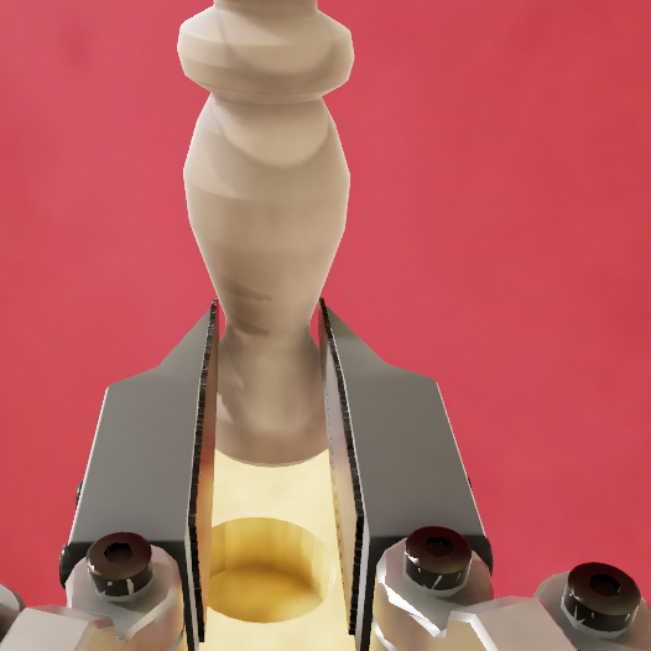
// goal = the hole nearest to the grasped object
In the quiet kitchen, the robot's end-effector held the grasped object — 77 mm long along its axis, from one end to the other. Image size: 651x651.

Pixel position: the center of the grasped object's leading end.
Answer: [268, 432]
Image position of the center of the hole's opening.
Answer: [260, 566]
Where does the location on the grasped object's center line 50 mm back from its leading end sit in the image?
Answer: [283, 131]
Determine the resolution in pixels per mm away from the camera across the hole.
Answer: 4.4
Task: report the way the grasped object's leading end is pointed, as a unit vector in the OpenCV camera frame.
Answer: [-0.03, 0.82, 0.57]
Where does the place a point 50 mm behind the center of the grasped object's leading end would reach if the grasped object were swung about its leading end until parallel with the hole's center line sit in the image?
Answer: [284, 135]
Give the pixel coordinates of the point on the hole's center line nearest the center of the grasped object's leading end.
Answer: [265, 469]
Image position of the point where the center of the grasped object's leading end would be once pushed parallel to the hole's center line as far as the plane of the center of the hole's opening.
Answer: [263, 527]
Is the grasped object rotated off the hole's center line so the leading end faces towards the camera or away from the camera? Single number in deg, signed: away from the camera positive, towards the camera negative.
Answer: -2
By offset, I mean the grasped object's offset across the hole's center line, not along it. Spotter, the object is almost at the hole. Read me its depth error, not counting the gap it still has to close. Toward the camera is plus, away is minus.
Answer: -9.2 mm
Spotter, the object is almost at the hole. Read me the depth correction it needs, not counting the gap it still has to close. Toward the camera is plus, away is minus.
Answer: +9.2 mm
